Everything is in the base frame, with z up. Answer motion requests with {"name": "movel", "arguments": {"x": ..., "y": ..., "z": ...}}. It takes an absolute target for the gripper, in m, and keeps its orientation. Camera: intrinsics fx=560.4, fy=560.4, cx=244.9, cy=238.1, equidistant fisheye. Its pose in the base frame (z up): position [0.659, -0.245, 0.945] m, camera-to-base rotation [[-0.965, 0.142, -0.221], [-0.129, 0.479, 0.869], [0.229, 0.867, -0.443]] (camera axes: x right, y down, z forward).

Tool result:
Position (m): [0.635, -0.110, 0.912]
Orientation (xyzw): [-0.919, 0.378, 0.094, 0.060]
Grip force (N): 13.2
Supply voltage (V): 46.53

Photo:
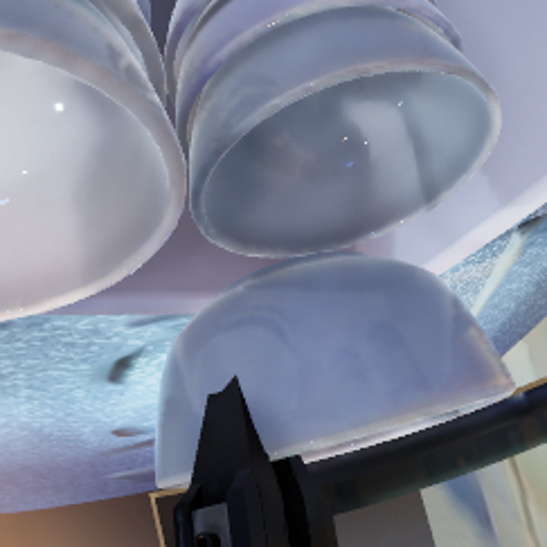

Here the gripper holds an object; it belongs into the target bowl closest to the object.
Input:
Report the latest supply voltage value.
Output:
46.53 V
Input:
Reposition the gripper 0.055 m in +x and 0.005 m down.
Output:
{"name": "movel", "arguments": {"x": 0.690, "y": -0.110, "z": 0.907}}
